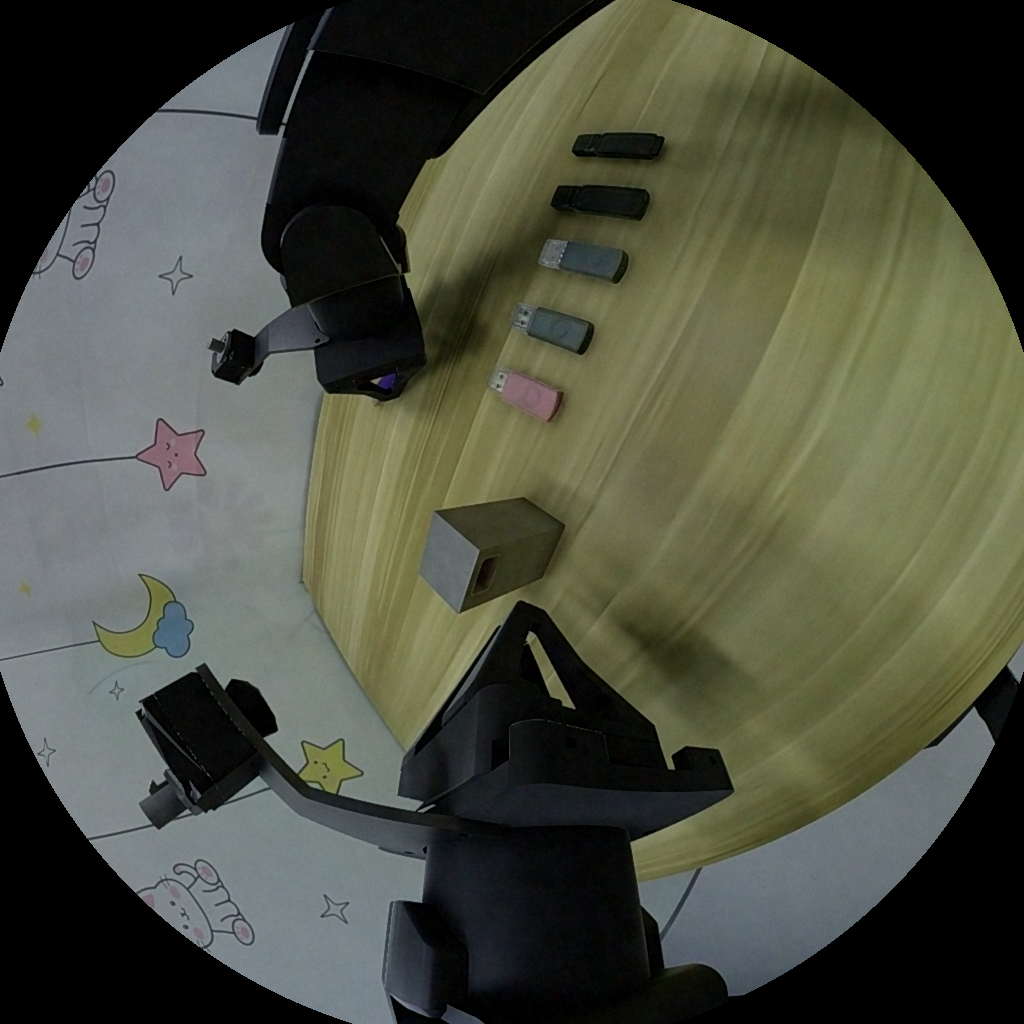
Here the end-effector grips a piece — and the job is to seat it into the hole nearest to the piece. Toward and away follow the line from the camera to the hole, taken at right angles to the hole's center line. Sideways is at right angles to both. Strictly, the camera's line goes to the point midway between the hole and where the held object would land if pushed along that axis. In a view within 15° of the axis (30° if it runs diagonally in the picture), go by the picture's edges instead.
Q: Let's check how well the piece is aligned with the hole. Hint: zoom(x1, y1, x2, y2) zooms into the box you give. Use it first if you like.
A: zoom(440, 530, 570, 660)
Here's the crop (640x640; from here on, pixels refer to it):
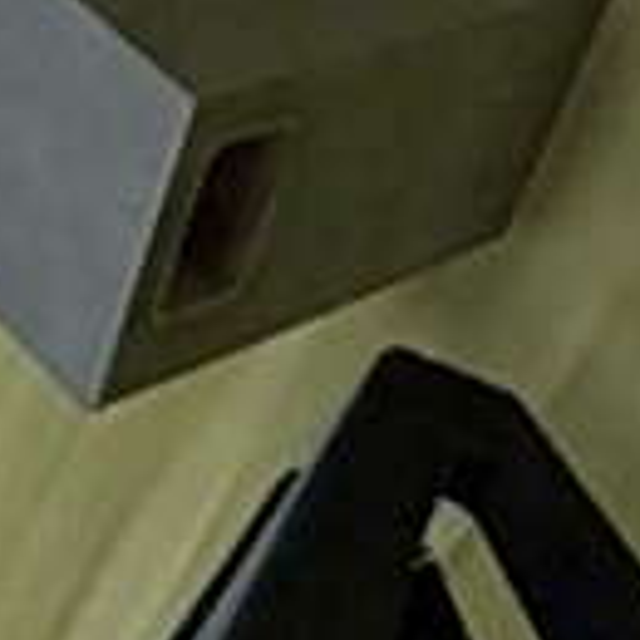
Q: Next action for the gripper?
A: Tilt the piece's rear end 4.7° toward the top of the picture and 8.2° to the near side, pivoting on its leading end. Roll it 7.1° counterclockwise, as seen from its rear end. Shift the piece 4.4 mm toward the top of the picture and 12.6 mm to the near side. Then guide it straight in.
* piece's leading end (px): x=353, y=397
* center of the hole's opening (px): x=226, y=222
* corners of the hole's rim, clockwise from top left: x=213, y=147, x=300, y=120, x=238, y=288, x=154, y=321
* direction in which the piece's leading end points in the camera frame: [-0.67, -0.62, 0.41]
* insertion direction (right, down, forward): [-0.70, -0.50, 0.52]
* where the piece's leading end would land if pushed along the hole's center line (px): x=240, y=297
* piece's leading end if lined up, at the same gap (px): x=346, y=327
